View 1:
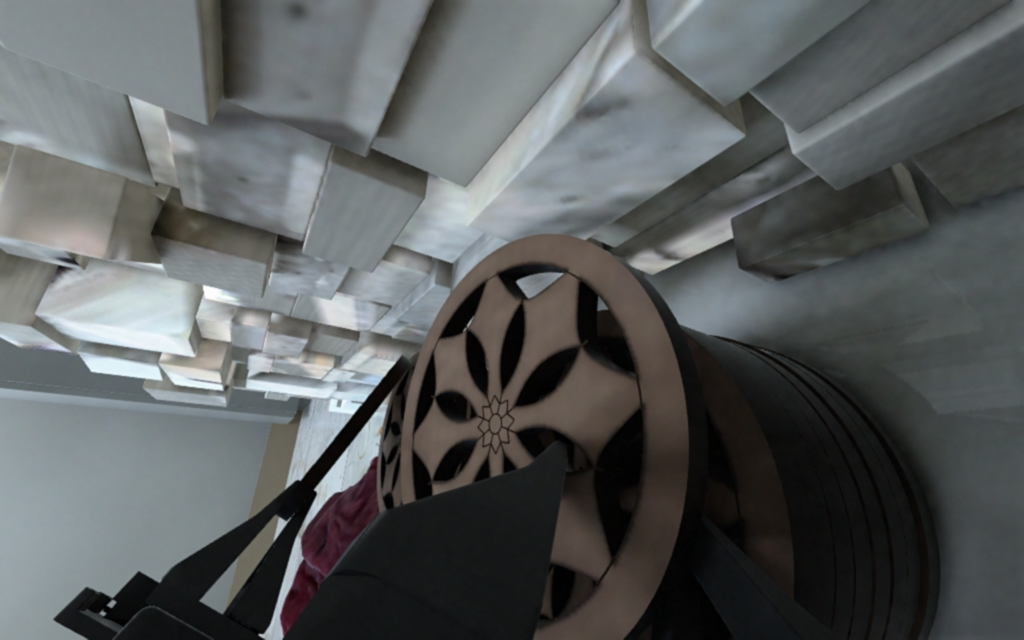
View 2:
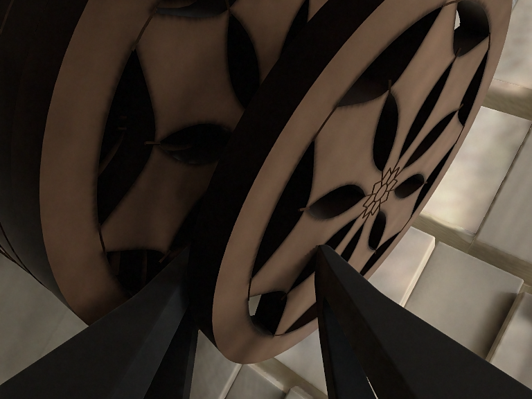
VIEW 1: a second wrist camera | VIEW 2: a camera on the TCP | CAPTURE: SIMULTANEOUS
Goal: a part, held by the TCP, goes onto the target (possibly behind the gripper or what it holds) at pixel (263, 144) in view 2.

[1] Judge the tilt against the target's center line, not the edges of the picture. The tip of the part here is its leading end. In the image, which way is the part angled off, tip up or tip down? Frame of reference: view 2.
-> Tip up
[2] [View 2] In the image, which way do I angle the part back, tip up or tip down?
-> Tip down
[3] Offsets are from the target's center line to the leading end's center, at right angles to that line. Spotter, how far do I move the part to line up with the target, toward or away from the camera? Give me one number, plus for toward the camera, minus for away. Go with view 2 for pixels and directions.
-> +23 mm
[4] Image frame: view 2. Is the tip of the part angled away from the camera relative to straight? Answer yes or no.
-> yes
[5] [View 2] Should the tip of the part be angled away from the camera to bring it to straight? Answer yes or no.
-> no
